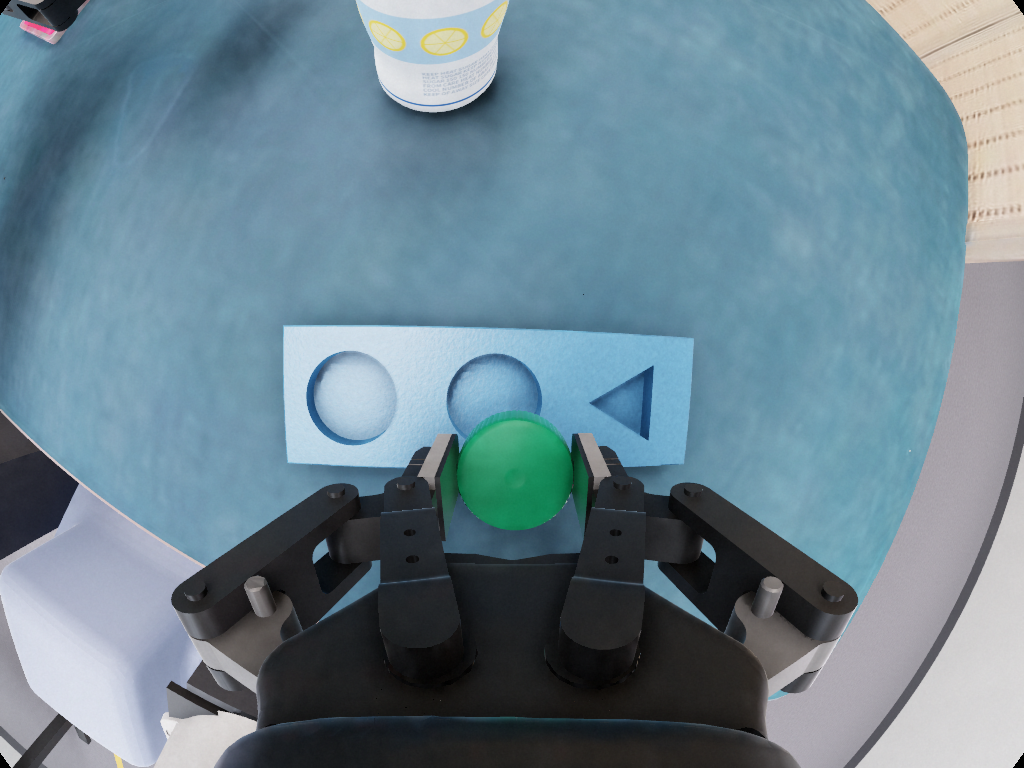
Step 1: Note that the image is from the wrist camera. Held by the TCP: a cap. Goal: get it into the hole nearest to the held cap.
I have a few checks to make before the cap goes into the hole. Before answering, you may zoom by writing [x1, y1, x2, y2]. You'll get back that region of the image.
[370, 310, 680, 620]
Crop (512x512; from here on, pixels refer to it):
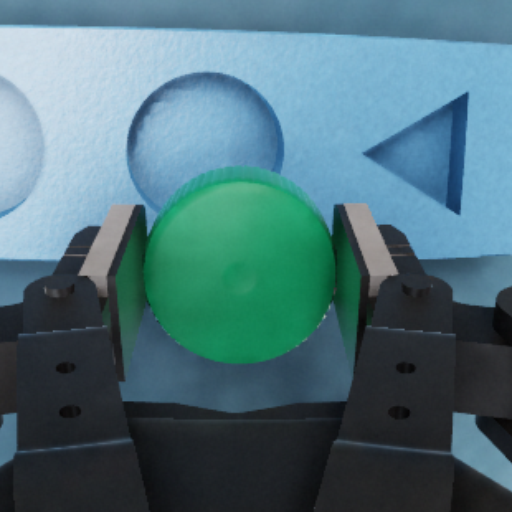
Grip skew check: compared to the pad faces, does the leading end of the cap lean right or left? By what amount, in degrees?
0 degrees
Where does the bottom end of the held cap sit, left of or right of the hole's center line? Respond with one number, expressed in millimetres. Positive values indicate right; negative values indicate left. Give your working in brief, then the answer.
Leading end at [239, 255], hole at [205, 151]
Gap along the axis ≈ 32.5 mm
Pushed straight in, it lands at [224, 221]
Its miss has a component of 18.4 px right
Scale that way ≈ 3.68 px/mm
Offset = 18.4 / 3.68 = 5.0 mm
Answer: 5.0
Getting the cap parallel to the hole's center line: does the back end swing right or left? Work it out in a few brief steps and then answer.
Leading end at [239, 255]
10 mm back along its center line: [239, 267]
If it were straight, that would be at [245, 268]
The difference has a component of 6.0 px left
At about 4.59 px/mm, that's 6.0 / 4.59 = 1.3 mm
Its back end leans asin(1.3 / 10) = 7° that way, so its leading end points right
Answer: right
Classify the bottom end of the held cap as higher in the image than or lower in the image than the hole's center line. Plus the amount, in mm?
lower, 19.4 mm
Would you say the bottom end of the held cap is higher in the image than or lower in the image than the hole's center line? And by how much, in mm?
lower, 19.4 mm
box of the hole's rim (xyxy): [126, 71, 284, 228]
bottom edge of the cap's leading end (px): [239, 339]
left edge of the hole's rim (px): [126, 152]
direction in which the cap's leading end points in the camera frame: [0.01, -0.09, 1.00]
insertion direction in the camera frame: [-0.12, -0.10, 0.99]
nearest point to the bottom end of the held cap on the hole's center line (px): [217, 172]
